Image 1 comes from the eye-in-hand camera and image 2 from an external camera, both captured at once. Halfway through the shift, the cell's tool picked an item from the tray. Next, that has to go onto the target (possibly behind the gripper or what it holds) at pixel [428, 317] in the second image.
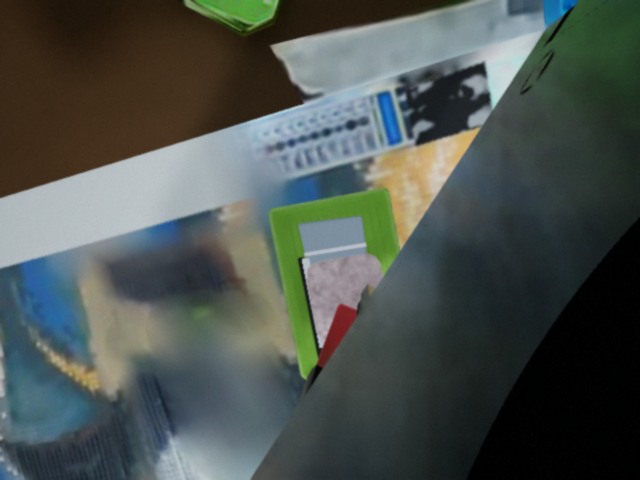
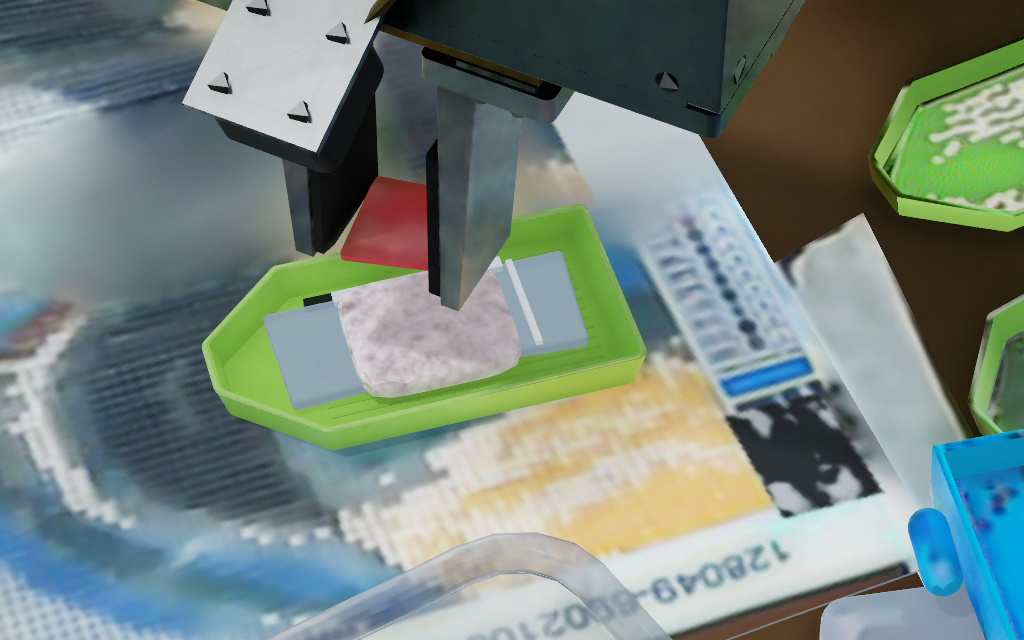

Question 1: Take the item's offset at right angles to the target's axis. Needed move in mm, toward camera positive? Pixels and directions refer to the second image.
-7.4 mm
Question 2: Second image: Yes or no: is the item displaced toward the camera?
Yes
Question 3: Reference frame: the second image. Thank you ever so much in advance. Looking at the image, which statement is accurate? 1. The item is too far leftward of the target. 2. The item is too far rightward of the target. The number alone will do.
1
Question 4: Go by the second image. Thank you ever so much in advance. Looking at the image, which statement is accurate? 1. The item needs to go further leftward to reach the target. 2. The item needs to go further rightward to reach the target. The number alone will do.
2
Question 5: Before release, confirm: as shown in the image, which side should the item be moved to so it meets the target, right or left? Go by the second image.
Right
